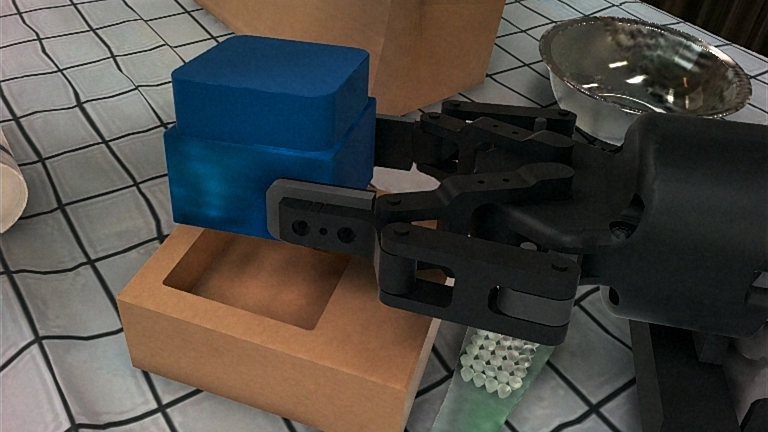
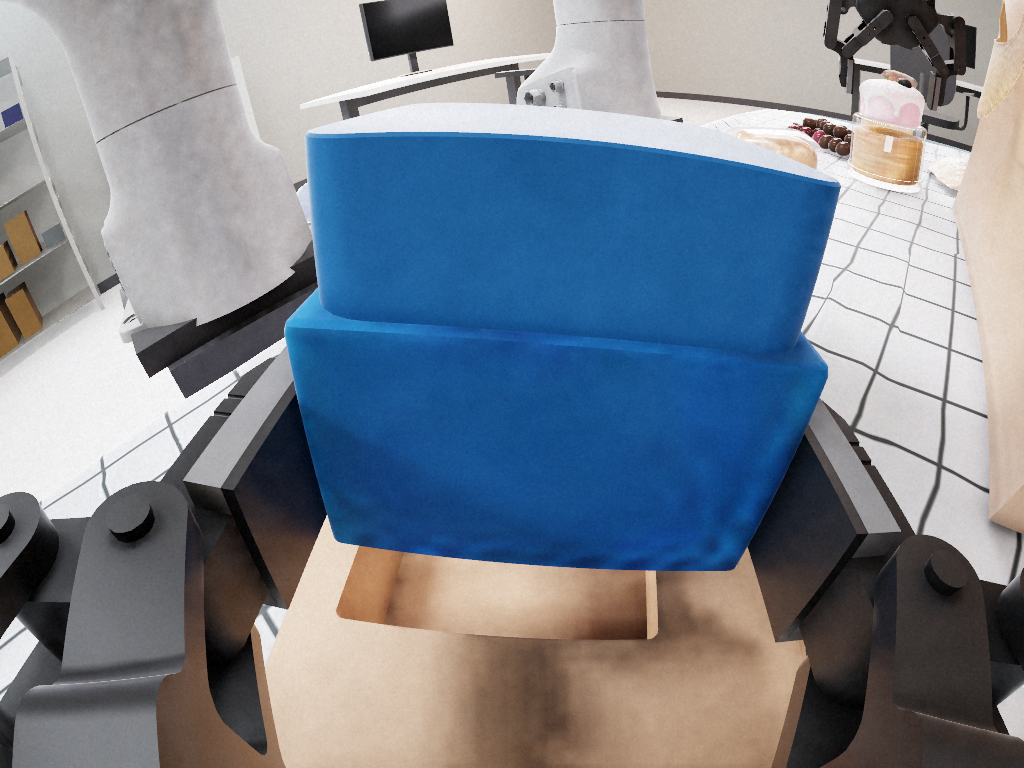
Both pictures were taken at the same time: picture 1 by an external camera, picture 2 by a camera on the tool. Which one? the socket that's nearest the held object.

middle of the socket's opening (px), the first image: (270, 253)
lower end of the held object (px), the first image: (280, 197)
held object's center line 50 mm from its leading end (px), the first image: (276, 80)
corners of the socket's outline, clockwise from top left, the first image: (236, 189), (367, 226), (312, 331), (160, 284)
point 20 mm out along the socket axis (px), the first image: (269, 217)
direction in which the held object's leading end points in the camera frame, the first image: [-0.05, 0.87, 0.50]
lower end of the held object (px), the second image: (542, 432)
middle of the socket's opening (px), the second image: (506, 504)
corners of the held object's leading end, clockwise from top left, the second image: (416, 340), (671, 360), (738, 571), (330, 542)
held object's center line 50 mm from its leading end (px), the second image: (568, 164)
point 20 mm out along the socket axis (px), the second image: (492, 442)
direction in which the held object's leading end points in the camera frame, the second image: [-0.05, 0.83, 0.56]
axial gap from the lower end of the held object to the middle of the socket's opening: 22.7 mm
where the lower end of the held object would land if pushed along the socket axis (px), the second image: (552, 505)
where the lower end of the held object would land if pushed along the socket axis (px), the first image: (281, 238)
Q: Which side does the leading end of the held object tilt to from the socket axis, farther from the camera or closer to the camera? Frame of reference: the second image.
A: closer
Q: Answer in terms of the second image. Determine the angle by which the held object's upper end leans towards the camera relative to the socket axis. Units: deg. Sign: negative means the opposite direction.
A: -3
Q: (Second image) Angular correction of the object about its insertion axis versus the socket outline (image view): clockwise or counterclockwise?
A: clockwise
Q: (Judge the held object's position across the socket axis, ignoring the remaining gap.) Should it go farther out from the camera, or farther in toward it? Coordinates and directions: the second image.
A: Farther out from the camera, 2.6 mm.
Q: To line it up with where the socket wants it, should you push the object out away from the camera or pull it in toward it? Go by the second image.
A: Push out
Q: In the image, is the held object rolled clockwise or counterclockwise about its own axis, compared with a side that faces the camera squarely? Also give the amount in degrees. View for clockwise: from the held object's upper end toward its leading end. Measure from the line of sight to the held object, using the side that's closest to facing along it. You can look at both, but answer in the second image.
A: counterclockwise, 3°
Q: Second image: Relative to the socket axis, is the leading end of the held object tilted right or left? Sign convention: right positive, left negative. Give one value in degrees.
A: -11
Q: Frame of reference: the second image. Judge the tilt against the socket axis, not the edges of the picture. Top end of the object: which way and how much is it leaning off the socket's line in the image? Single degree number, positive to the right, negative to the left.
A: 11°
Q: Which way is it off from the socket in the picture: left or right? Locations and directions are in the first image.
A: Right
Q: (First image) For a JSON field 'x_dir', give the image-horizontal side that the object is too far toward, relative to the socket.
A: right
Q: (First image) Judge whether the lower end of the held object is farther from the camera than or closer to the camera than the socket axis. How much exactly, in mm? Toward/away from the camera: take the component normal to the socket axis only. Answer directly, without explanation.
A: farther, 9.2 mm
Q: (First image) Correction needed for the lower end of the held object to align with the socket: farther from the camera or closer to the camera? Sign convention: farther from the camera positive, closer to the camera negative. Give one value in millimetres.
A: -9.2
